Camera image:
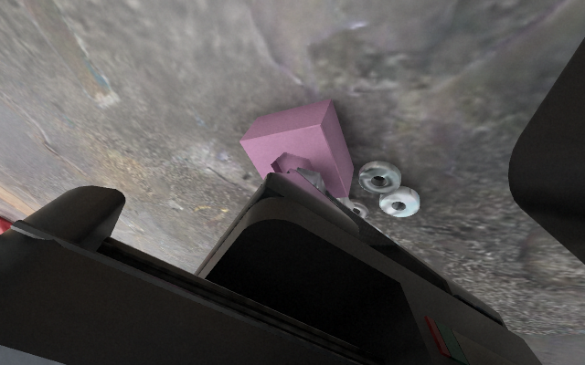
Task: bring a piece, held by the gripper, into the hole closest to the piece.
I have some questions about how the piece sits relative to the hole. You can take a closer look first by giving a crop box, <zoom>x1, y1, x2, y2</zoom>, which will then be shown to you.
<zoom>270, 130, 400, 260</zoom>
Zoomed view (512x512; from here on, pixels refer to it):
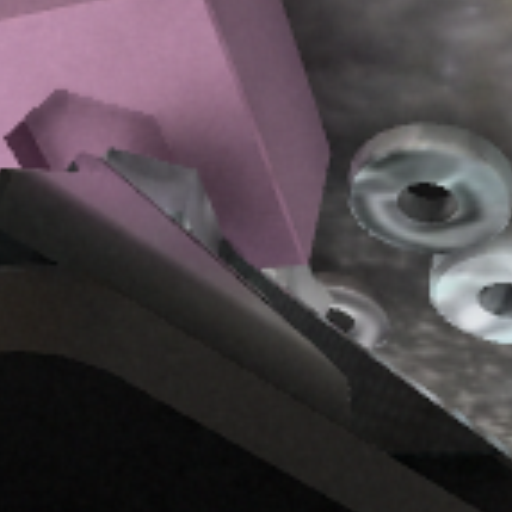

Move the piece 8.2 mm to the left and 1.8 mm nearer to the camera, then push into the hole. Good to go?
Not yet. Swing the piece's back end 5° further from the camera, pivoting on its leading end. Then make that move, and guide it straight in.
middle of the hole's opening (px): (94, 164)
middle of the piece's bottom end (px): (142, 210)
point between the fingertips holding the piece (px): (131, 238)
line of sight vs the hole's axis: 46°
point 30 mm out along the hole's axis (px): (16, 341)
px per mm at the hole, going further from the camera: 5.3
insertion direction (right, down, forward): [0.29, -0.69, 0.66]
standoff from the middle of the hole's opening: 2.7 mm
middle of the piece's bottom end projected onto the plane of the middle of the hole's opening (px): (148, 196)
